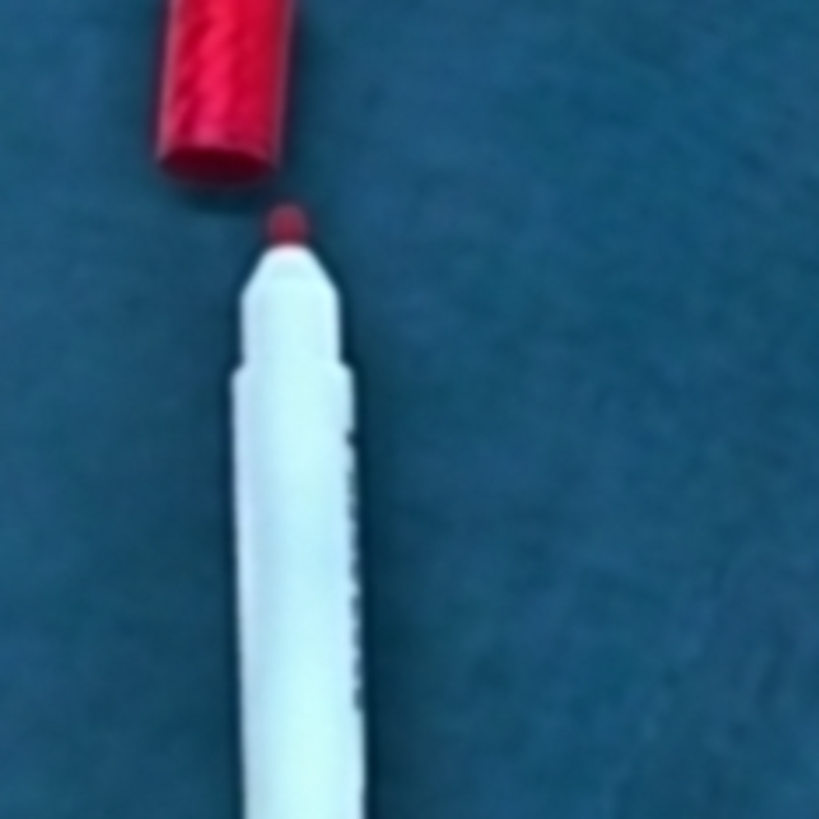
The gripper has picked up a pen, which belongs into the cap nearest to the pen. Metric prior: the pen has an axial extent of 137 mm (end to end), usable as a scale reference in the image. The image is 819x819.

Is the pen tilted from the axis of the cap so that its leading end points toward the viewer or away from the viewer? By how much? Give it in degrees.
away, 9°
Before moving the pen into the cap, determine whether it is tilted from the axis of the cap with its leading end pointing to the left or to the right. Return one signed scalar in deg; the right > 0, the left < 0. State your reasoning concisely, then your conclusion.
Leading end at (286, 209)
50 mm back along its center line: (298, 575)
If it were straight, that would be at (261, 582)
The difference has a component of 33.6 px to the right
At about 8.13 px/mm, that's 33.6 / 8.13 = 4.1 mm
Its tail end leans asin(4.1 / 50) = 5° that way, so its leading end points to the left
=> -5
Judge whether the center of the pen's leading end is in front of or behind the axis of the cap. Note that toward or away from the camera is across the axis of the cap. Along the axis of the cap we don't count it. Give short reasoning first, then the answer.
Leading end at (286, 209), cap at (217, 169)
Gap along the axis ≈ 7.3 mm
Pushed straight in, it lands at (290, 159)
Its miss has a component of 13.9 px toward the viewer
Scale that way ≈ 2.58 px/mm
Offset = 13.9 / 2.58 = 5.4 mm
=> in front
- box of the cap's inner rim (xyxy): [166, 151, 268, 185]
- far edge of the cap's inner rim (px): (217, 185)
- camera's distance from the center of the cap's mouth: 18.4 cm
